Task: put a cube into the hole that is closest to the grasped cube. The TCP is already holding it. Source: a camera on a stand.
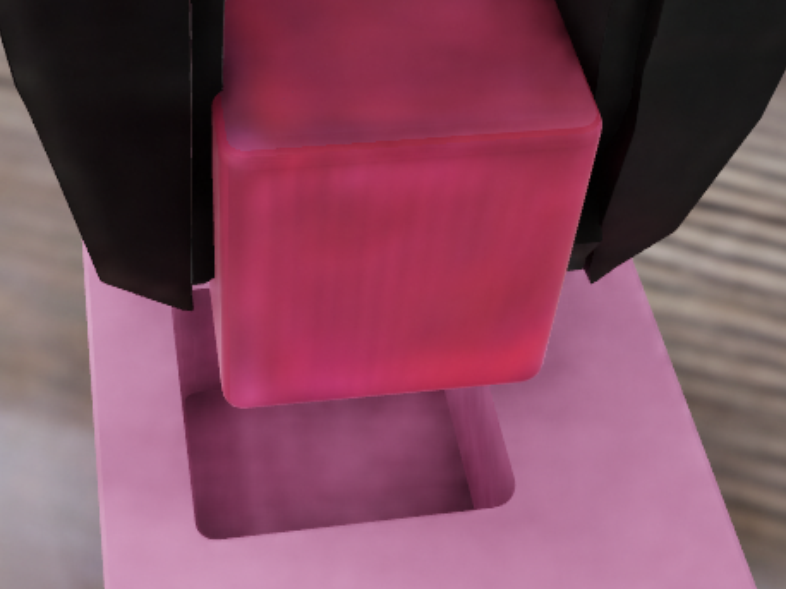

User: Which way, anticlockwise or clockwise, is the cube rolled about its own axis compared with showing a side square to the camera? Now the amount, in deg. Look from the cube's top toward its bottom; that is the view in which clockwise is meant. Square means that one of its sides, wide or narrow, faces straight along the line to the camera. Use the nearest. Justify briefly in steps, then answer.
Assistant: Across its bottom, its midline runs from [209, 293] to [511, 272]
Square to the camera, that would run from [210, 269] to [515, 295]
So it's rolled about 12° anticlockwise
Final answer: Anticlockwise, 12 degrees

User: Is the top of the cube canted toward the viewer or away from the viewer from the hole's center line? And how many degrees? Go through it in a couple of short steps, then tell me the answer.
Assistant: Bottom at [362, 282]
20 mm back along its center line: [376, 115]
If it were straight, that would be at [377, 119]
The difference has a component of 3.9 px away from the viewer
At about 7.74 px/mm, that's 3.9 / 7.74 = 0.5 mm
Its top leans asin(0.5 / 20) = 1° that way, so its bottom points toward the viewer
Final answer: Away, 1 degree

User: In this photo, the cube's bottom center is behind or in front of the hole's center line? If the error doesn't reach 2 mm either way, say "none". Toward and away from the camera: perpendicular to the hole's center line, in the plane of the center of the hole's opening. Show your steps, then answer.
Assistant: Bottom at [362, 282], hole at [336, 392]
Gap along the axis ≈ 13.6 mm
Pushed straight in, it lands at [354, 372]
Its miss has a component of 21.4 px away from the viewer
Scale that way ≈ 7.42 px/mm
Offset = 21.4 / 7.42 = 2.9 mm
Final answer: Behind

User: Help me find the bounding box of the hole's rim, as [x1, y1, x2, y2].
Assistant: [168, 266, 522, 541]

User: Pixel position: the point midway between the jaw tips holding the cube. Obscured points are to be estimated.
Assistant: [363, 214]

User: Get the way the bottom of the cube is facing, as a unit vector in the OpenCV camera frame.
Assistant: [-0.04, 0.60, 0.80]

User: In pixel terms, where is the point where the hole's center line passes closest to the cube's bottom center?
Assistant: [343, 303]
